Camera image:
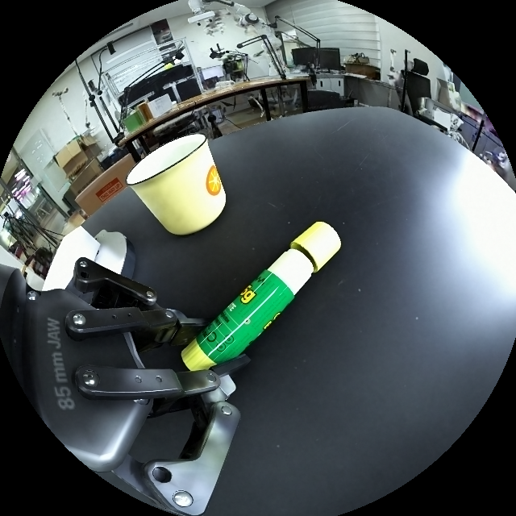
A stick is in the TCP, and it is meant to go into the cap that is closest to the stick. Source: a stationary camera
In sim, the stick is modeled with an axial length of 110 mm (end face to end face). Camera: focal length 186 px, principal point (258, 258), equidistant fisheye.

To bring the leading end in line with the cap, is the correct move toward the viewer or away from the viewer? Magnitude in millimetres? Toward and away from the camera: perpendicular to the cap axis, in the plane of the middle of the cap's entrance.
2 mm away

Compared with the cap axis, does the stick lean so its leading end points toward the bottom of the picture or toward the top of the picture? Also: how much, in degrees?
5.7° up

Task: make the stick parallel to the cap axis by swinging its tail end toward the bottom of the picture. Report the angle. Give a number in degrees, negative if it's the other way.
-5.7
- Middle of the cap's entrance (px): (303, 257)
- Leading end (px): (301, 260)
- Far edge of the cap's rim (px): (298, 262)
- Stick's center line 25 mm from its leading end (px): (279, 284)
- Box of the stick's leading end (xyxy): [288, 248, 313, 272]
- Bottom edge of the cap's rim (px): (314, 271)
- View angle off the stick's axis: 67.4°
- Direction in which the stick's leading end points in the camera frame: [0.69, -0.68, 0.24]
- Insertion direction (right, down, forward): [0.76, -0.61, 0.21]
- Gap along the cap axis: 4 mm
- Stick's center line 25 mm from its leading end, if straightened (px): (276, 281)
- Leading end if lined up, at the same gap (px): (300, 260)
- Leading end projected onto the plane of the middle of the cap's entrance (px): (304, 257)
